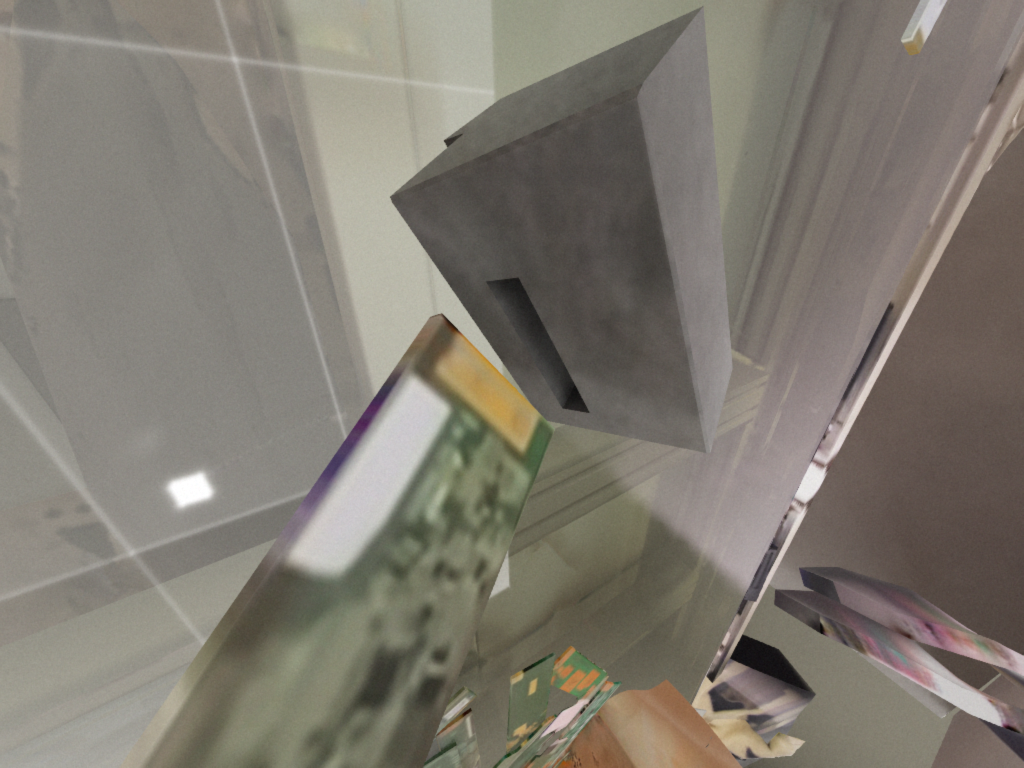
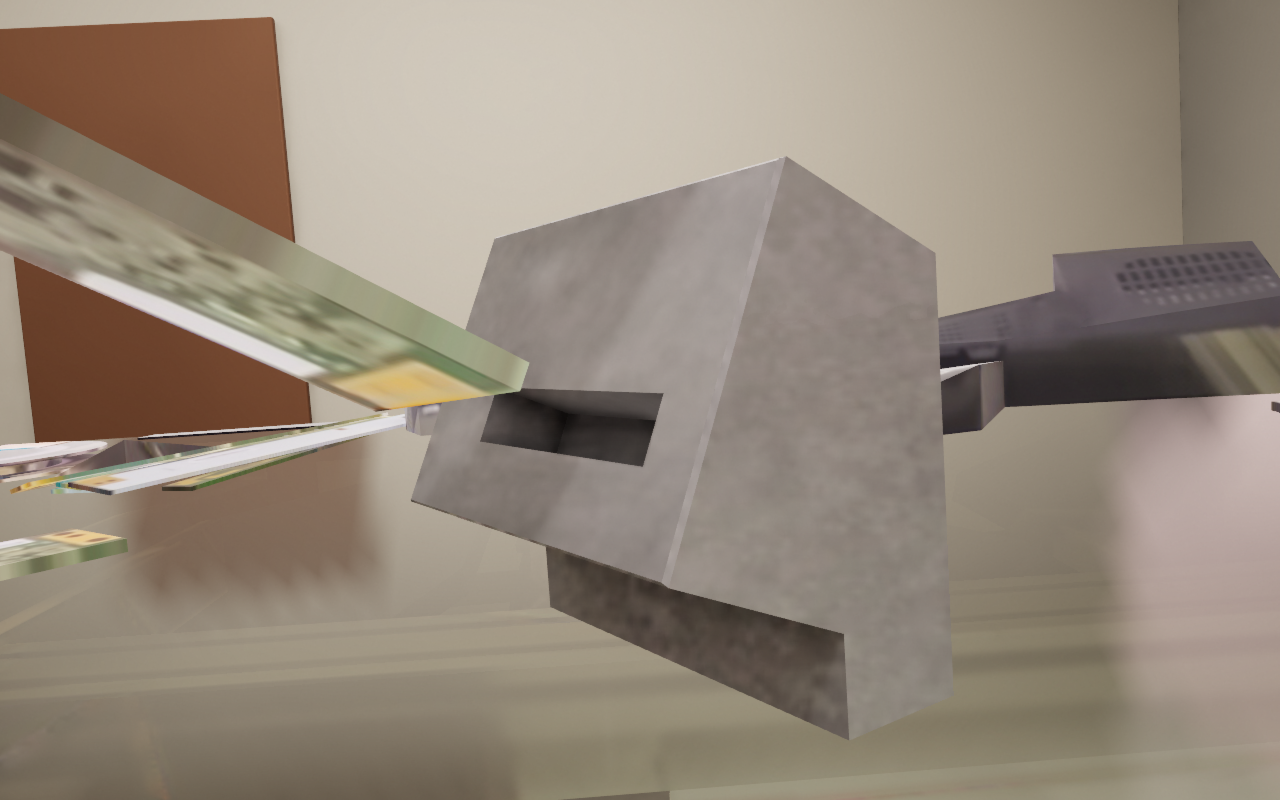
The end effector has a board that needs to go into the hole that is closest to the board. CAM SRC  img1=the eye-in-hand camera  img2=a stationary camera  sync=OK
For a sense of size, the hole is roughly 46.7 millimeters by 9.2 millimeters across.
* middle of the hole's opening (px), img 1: (544, 356)
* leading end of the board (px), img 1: (502, 379)
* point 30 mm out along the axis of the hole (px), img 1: (484, 458)
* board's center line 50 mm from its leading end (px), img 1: (372, 635)
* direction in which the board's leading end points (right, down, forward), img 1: [0.38, -0.80, 0.47]
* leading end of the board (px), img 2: (446, 391)
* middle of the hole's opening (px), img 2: (558, 420)
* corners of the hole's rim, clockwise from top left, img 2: (496, 387), (663, 393), (642, 466), (479, 441)
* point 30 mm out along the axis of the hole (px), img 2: (355, 348)
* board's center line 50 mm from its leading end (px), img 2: (54, 209)
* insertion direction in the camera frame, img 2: [0.78, 0.31, 0.54]
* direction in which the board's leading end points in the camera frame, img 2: [0.73, 0.39, 0.55]
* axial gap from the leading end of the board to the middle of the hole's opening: 14.1 mm
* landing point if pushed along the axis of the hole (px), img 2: (532, 421)
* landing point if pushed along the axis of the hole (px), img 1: (530, 333)

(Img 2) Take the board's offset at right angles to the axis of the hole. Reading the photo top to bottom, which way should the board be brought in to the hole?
Toward the top

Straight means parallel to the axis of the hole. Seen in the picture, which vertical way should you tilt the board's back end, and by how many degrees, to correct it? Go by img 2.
Down, 5°

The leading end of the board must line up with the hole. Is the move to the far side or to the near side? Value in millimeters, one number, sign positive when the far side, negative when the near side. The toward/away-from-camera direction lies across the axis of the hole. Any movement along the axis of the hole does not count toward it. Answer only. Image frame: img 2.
-7.5

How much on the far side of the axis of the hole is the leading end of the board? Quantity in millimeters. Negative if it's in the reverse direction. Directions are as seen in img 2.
7.5

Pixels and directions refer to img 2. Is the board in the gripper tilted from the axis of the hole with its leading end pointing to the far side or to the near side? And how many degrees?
far side, 2°

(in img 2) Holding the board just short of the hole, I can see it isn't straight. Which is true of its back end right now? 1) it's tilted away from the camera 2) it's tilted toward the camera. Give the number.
2

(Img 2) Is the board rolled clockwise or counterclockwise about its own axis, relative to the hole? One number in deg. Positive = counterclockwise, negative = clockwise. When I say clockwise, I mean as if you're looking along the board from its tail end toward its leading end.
7

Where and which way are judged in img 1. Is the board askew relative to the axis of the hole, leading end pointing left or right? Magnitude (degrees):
left, 5°

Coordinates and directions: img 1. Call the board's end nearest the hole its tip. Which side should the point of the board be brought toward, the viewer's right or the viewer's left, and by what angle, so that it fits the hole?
The viewer's right, 5°

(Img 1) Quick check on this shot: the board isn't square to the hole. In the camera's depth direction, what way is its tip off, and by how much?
Away from the camera, 2°

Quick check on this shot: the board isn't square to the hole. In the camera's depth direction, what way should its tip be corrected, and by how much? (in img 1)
Toward the camera, 2°
